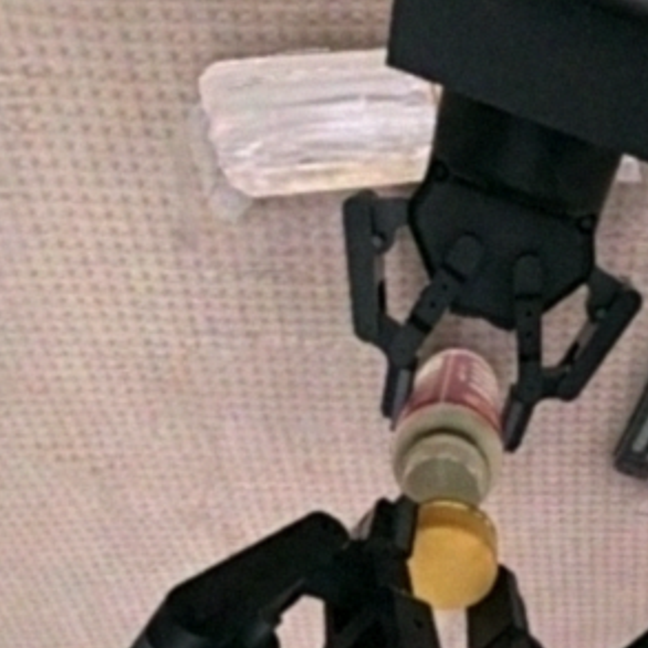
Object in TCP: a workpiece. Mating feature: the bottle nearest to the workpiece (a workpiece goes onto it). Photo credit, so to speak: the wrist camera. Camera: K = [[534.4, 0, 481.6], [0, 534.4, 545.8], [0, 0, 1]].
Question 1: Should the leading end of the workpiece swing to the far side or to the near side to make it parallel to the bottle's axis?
far side
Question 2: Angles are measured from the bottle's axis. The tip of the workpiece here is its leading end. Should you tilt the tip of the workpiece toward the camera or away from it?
away
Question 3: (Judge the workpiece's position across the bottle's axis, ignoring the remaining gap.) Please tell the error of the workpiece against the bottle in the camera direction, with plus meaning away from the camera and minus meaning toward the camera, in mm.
+10.4 mm
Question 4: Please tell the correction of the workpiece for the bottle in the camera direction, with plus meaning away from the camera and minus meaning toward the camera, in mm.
-10.4 mm
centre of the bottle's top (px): x=441, y=494
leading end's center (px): x=446, y=542
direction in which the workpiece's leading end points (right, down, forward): [0.03, -0.59, 0.80]
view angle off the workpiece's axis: 36°
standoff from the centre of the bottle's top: 19.6 mm
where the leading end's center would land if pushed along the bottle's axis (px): x=449, y=518
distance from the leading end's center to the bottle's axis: 11.4 mm
